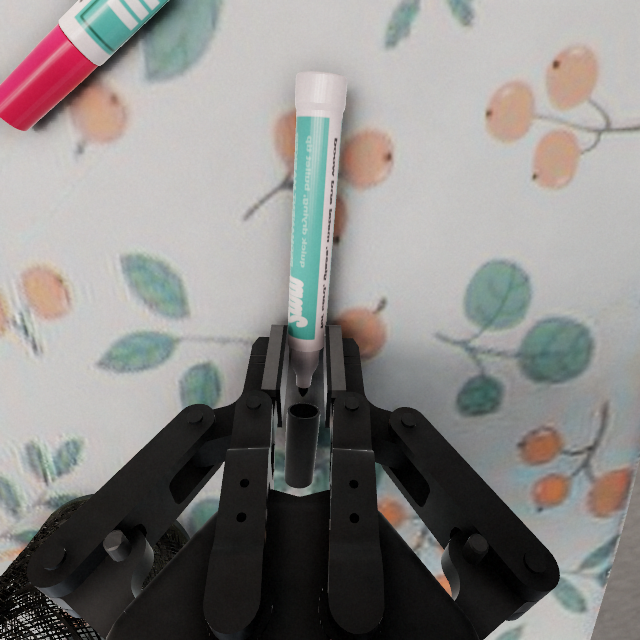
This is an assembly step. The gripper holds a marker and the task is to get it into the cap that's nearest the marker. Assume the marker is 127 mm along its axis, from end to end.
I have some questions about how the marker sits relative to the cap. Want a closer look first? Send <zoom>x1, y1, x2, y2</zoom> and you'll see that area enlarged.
<zoom>230, 320, 350, 440</zoom>
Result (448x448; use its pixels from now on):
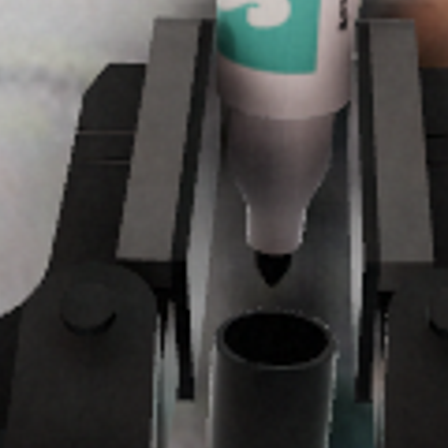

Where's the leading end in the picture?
(271, 283)

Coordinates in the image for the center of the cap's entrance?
(275, 338)

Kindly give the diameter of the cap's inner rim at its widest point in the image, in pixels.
104

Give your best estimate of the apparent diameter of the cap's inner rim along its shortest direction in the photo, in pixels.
53

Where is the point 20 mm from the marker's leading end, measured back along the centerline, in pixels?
(280, 137)

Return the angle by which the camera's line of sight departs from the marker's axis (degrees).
57

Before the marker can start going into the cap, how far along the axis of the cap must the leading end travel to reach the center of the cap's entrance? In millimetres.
6.3 mm

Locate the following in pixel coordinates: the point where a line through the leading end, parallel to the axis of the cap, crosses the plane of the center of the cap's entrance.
(268, 328)

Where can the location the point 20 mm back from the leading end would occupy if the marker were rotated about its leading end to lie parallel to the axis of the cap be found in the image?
(283, 131)

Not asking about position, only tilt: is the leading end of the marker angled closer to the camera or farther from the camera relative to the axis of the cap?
farther

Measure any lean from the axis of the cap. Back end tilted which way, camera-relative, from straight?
Toward the camera.

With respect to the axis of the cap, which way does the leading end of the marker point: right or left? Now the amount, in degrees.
1° right

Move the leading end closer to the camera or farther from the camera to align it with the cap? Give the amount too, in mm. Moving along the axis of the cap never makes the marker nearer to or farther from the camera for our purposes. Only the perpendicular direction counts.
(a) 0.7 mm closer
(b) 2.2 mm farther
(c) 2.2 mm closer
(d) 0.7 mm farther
c

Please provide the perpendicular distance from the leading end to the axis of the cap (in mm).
2.4
